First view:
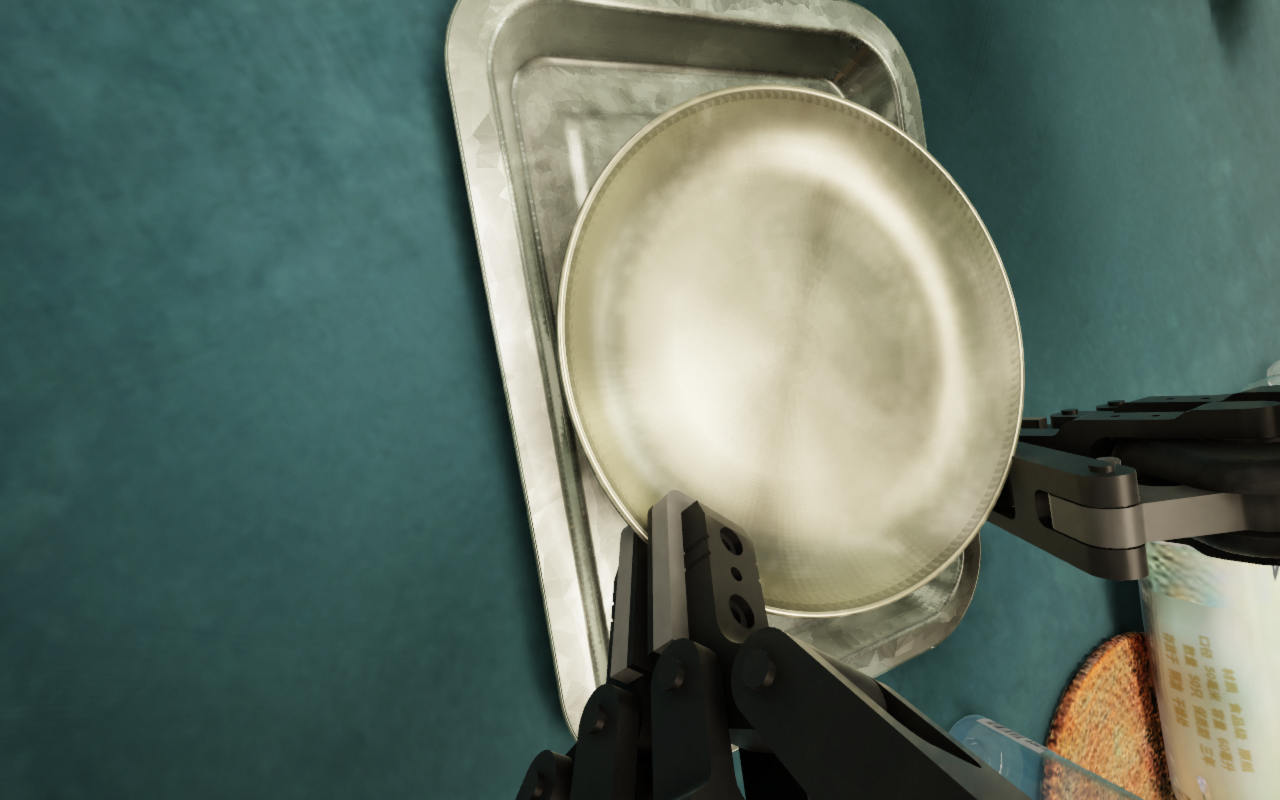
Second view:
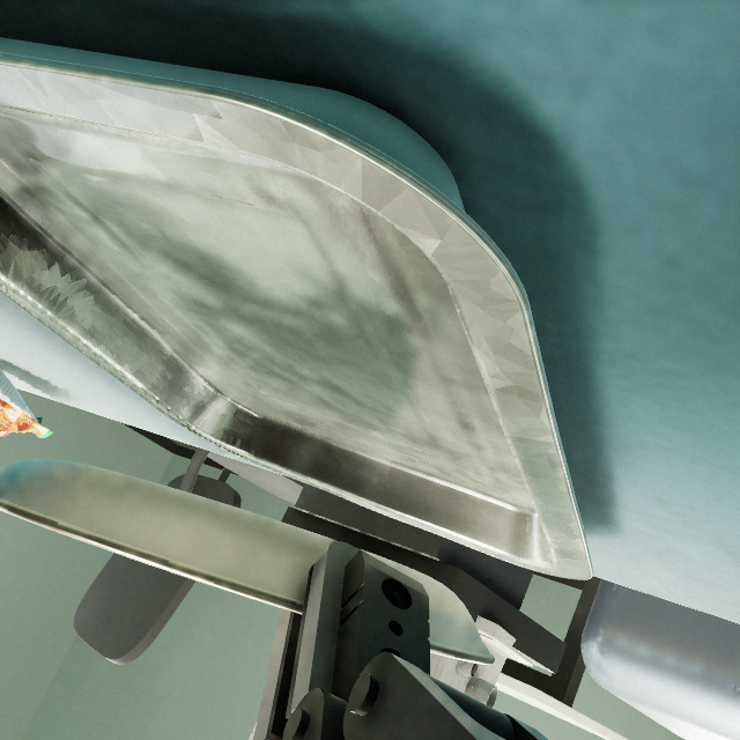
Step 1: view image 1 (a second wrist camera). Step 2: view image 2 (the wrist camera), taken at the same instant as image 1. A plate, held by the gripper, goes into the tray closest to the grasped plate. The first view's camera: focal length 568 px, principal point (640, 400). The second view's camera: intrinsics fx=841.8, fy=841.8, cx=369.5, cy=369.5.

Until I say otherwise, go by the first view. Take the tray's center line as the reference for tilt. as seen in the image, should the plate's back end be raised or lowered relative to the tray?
it should be lowered.

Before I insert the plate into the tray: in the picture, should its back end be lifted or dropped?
Dropped

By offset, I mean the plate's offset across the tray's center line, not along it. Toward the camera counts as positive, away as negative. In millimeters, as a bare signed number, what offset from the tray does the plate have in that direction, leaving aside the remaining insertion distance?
17.6

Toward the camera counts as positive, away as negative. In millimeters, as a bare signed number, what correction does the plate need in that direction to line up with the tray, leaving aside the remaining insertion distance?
-17.6

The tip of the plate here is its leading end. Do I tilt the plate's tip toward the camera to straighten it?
Yes.

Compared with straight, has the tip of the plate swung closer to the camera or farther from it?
farther

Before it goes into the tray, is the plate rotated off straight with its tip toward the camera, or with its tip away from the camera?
It's rotated with its tip away from the camera.
